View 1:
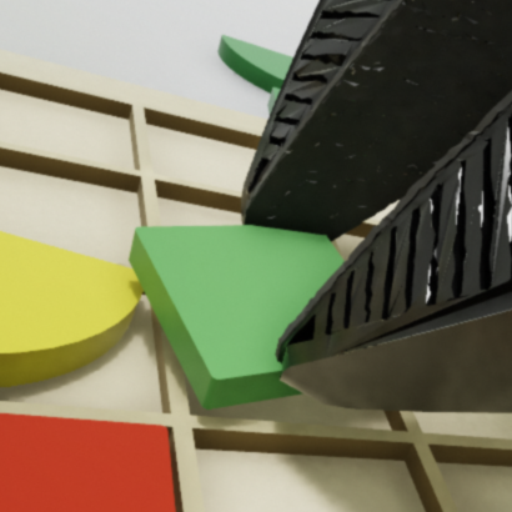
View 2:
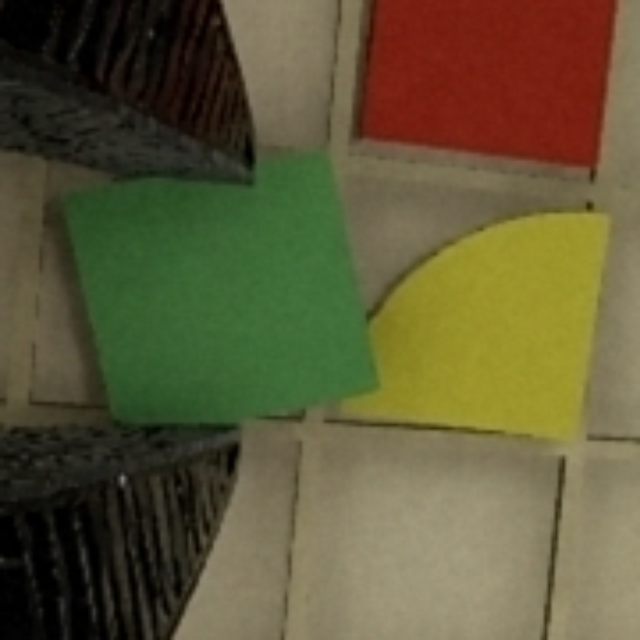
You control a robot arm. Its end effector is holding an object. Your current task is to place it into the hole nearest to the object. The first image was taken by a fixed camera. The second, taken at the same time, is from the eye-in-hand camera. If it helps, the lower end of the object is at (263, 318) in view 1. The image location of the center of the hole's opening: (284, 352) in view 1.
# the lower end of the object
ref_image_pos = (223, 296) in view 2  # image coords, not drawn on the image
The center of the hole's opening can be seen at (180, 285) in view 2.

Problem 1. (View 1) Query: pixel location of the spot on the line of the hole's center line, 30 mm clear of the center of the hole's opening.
(358, 150)
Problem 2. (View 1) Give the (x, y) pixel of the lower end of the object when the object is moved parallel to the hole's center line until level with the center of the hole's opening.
(253, 348)
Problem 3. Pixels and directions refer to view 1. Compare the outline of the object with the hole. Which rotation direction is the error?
Counterclockwise
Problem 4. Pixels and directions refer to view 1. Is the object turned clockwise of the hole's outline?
No.
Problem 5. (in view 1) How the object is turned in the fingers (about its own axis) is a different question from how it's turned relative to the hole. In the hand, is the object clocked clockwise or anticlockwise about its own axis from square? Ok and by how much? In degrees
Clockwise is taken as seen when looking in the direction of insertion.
15° anticlockwise
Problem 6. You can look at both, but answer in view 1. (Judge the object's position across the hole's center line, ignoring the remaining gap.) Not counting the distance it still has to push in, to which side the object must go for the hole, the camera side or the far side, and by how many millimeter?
To the far side, 1 mm.
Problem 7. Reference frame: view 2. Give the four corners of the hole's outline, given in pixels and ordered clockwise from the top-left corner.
(48, 138), (328, 170), (304, 423), (26, 406)
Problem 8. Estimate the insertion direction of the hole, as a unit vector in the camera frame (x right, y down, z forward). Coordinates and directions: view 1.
[-0.38, 0.79, 0.48]
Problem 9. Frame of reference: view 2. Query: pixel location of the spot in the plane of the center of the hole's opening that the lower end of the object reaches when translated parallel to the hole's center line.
(222, 291)
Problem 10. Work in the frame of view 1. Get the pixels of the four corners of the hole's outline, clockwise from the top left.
(168, 278), (355, 307), (409, 432), (188, 415)
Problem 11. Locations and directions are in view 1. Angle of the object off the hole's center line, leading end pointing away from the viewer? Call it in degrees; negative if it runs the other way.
7
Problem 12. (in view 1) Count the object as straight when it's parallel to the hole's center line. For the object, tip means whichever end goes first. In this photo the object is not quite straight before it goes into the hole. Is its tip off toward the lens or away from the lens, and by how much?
Away from the lens, 7°
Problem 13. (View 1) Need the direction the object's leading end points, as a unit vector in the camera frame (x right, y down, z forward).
[-0.39, 0.72, 0.58]
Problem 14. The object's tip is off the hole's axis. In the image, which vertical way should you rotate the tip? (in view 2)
Up
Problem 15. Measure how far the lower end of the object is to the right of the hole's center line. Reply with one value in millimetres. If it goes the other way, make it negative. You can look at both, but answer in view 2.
4
